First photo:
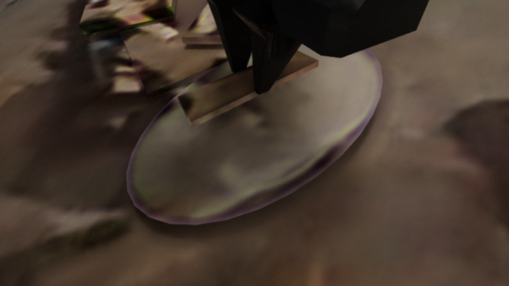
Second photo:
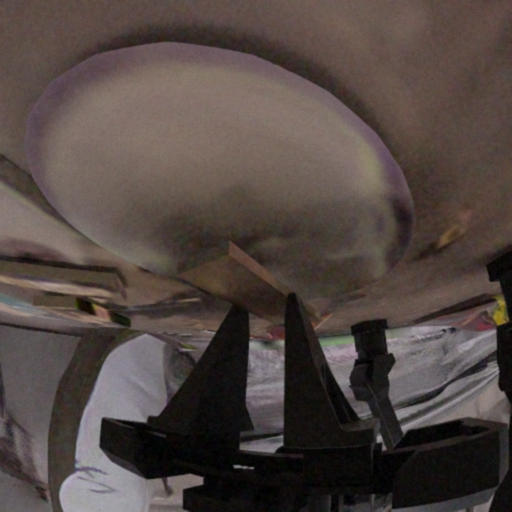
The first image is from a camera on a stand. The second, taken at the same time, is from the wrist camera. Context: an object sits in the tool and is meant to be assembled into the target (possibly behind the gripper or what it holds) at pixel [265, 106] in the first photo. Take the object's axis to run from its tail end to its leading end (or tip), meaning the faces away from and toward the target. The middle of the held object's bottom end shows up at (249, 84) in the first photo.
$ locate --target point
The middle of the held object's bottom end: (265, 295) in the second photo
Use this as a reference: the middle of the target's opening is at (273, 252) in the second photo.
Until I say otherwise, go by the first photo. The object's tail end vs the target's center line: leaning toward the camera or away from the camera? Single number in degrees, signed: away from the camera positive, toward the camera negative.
+2
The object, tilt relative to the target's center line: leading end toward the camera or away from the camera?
toward
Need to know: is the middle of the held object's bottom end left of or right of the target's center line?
left
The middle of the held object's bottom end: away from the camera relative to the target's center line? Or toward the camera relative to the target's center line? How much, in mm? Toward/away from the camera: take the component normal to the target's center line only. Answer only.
away, 4.4 mm
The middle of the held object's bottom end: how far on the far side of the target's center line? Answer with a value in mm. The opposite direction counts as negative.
+4.4
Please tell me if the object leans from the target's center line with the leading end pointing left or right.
left
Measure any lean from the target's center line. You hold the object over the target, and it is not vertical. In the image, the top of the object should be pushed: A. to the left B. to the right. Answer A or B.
A
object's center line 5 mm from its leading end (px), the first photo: (249, 79)
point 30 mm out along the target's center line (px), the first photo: (262, 77)
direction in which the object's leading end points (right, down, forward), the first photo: [0.04, 0.67, 0.74]
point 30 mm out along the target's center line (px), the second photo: (278, 307)
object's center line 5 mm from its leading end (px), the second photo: (266, 304)
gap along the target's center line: 20.8 mm
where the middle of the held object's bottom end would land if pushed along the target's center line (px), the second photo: (263, 260)
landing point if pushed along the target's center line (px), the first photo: (252, 104)
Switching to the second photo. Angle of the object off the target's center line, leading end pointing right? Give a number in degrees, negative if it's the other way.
+2
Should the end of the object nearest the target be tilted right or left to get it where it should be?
left
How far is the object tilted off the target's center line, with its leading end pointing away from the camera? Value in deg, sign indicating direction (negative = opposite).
+3
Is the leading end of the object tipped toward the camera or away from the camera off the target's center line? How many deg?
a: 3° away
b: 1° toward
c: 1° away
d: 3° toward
a
